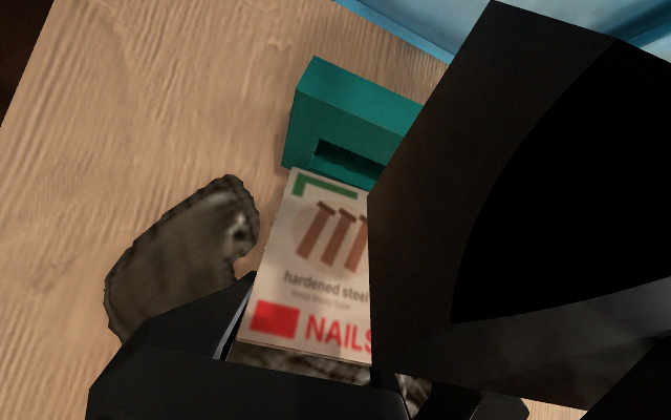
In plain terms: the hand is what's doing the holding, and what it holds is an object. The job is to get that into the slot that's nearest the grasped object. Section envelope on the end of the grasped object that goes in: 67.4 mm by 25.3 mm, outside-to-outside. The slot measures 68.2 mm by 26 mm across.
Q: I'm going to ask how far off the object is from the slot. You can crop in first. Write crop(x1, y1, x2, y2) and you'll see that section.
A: crop(140, 40, 520, 420)
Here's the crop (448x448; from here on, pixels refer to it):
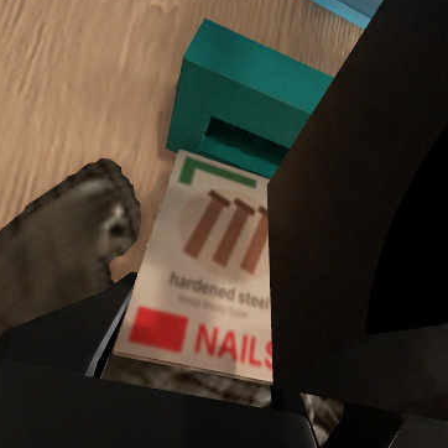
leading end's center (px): [234, 181]
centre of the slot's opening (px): [266, 159]
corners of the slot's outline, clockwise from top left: [210, 115], [340, 169], [312, 195], [198, 149]
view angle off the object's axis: 55°
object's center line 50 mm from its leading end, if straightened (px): [208, 266]
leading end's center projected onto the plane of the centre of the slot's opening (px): [236, 171]
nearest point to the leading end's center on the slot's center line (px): [264, 169]

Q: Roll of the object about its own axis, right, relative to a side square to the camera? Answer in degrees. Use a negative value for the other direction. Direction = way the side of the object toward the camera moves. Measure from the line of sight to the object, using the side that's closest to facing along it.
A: +13

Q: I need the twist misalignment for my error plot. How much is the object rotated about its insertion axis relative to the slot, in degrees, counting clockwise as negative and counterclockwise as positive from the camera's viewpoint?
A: -2°

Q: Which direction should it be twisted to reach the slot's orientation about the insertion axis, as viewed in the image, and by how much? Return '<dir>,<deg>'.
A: counterclockwise,2

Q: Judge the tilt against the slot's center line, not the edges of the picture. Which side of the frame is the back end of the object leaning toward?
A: Right

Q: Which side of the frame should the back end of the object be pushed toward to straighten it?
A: Left

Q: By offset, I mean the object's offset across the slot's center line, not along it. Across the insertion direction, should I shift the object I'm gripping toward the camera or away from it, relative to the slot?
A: I should shift it toward the camera.

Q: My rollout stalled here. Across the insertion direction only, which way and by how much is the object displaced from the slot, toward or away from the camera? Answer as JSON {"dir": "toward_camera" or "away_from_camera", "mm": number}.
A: {"dir": "away_from_camera", "mm": 17}
